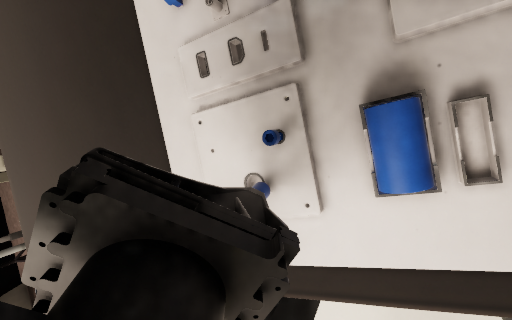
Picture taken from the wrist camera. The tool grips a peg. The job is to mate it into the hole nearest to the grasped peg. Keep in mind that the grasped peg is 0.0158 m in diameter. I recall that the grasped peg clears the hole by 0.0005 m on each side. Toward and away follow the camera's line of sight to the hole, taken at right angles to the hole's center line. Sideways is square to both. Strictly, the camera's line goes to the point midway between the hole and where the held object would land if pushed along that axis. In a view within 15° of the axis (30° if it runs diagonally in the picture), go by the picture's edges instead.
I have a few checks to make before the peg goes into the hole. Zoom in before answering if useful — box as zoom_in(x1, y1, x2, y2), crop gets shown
zoom_in(220, 150, 320, 250)
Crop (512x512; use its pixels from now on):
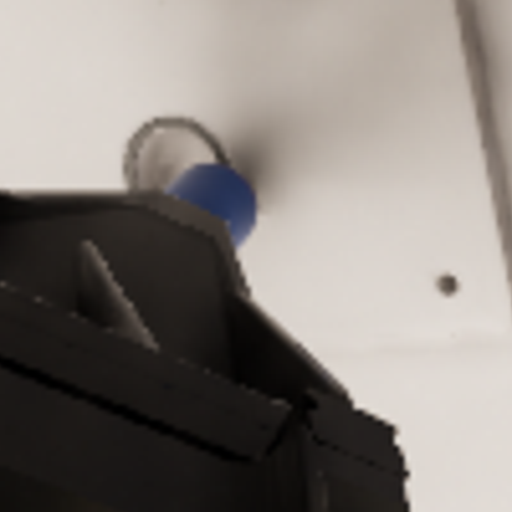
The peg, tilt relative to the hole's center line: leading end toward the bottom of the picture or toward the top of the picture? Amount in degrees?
Unclear from this view: somewhere between 29° up and 2° up. A closer look or another angle would help.
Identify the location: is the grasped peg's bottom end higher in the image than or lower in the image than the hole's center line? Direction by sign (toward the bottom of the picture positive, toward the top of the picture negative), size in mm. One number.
7.9
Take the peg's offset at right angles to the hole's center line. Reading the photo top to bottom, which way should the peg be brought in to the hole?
Toward the top
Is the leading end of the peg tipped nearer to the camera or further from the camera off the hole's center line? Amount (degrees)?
Can't tell exactly from this view: somewhere between 14° nearer and 14° further. A closer look or another angle would help.
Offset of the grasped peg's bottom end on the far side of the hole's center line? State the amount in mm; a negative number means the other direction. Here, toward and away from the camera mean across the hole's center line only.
-7.0
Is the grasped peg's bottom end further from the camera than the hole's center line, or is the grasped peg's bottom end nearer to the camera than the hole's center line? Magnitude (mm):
7.0 mm nearer
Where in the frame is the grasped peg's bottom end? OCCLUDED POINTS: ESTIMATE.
(214, 206)
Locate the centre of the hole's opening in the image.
(176, 175)
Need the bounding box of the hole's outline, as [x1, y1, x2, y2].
[133, 127, 220, 221]
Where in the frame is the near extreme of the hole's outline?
(213, 154)
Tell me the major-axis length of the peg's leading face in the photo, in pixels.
93
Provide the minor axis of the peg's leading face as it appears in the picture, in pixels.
83
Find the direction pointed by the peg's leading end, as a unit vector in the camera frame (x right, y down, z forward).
[0.32, -0.21, 0.92]
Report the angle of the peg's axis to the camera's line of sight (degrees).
26
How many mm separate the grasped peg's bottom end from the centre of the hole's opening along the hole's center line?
5.8 mm
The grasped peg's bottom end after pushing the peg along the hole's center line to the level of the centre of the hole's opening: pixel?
(228, 198)
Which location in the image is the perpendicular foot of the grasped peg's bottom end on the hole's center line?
(161, 182)
